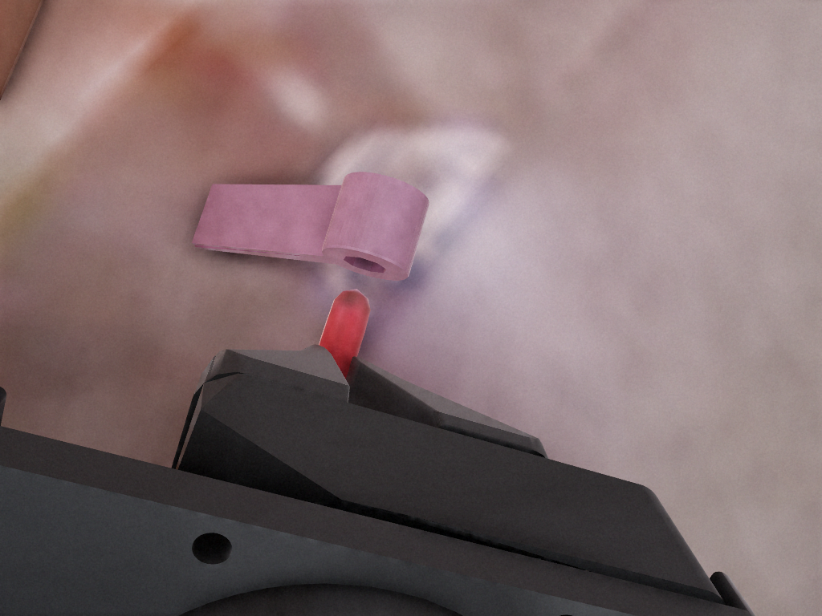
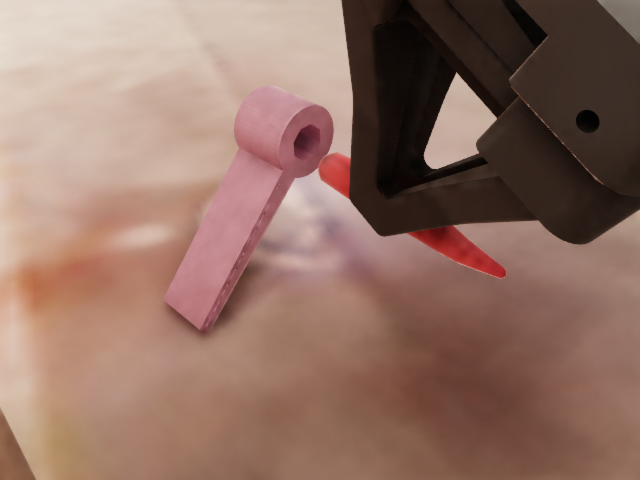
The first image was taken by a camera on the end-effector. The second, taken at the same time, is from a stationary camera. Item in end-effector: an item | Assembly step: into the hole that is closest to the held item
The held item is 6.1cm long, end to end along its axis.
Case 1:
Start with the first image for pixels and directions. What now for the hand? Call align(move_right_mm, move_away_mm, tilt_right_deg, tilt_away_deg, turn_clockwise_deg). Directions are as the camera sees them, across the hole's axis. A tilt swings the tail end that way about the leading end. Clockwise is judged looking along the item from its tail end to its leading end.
align(0.2, -4.0, 0, -7, 0)
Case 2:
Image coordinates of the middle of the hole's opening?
[364, 264]
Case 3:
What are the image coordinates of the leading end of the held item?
[356, 288]
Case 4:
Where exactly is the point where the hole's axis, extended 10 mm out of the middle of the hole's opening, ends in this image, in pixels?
[353, 303]
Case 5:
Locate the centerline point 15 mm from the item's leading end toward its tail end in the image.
[339, 347]
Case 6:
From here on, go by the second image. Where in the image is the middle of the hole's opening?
[307, 142]
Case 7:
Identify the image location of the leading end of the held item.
[321, 161]
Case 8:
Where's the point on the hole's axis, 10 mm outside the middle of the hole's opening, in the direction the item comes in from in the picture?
[332, 154]
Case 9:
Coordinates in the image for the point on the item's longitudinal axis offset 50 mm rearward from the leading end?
[468, 252]
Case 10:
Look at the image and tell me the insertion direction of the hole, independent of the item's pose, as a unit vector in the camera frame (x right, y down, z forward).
[-0.71, -0.42, 0.57]
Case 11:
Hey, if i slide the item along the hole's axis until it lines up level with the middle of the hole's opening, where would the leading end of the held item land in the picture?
[308, 154]
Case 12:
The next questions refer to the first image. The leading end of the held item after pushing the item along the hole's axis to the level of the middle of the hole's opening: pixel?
[362, 268]
